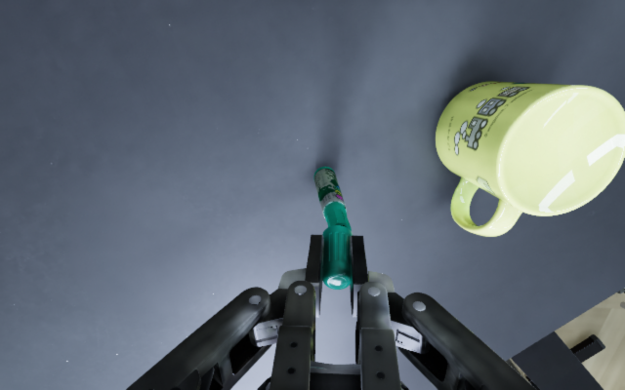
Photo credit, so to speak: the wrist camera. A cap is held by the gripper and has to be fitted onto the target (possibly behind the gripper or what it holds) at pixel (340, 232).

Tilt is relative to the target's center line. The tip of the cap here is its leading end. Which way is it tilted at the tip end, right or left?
right
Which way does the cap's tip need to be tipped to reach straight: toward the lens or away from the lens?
Away from the lens, by 14.4°.
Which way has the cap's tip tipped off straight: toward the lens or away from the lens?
Toward the lens, by 14.4°.
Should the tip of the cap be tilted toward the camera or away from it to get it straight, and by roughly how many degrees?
Away from the camera, 14.4°
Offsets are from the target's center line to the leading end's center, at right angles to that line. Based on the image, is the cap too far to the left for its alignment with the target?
Yes
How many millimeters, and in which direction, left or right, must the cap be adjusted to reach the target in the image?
2.4 mm, right
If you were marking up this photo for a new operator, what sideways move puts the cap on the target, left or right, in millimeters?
Right, 2.4 mm
